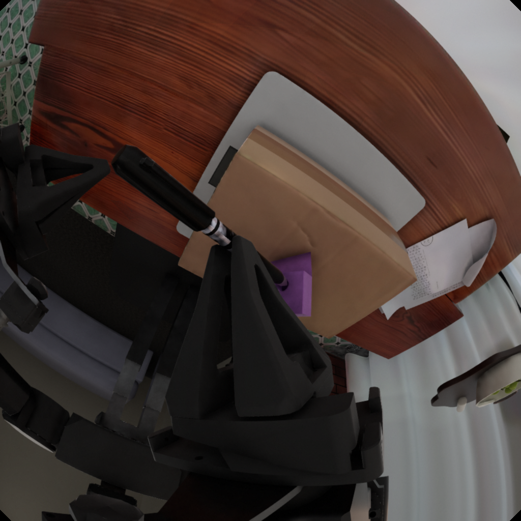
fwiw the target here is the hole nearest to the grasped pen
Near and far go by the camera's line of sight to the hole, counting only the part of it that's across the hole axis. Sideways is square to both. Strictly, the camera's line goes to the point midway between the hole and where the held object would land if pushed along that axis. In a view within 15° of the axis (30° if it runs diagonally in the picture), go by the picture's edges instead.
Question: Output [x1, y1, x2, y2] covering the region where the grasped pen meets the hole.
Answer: [240, 230, 340, 330]
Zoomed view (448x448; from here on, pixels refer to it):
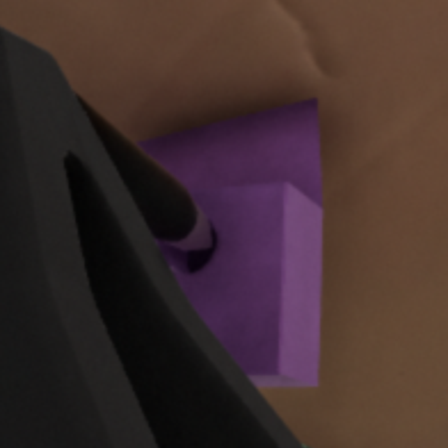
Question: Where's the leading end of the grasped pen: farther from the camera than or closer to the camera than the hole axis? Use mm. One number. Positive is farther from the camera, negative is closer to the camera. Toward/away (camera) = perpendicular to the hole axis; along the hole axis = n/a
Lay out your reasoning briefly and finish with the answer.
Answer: Leading end at (212,247), hole at (186,242)
Gap along the axis ≈ 0.2 mm
Pushed straight in, it lands at (212,247)
Its miss has a component of 25.0 px closer to the camera
Scale that way ≈ 5.31 px/mm
Offset = 25.0 / 5.31 = 4.7 mm
Answer: -4.7
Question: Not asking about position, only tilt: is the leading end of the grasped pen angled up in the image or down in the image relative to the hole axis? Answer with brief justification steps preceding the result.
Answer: Leading end at (212,247)
20 mm back along its center line: (159,207)
If it were straight, that would be at (156,216)
The difference has a component of 10.0 px up in the image
At about 6.72 px/mm, that's 10.0 / 6.72 = 1.5 mm
Its rear end leans asin(1.5 / 20) = 4° that way, so its leading end points down in the image
Answer: down
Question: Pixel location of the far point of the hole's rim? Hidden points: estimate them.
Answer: (162,229)
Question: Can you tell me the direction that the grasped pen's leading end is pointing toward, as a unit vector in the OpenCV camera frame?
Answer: [0.48, 0.38, 0.79]
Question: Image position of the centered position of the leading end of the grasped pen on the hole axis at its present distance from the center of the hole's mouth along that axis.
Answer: (186,242)
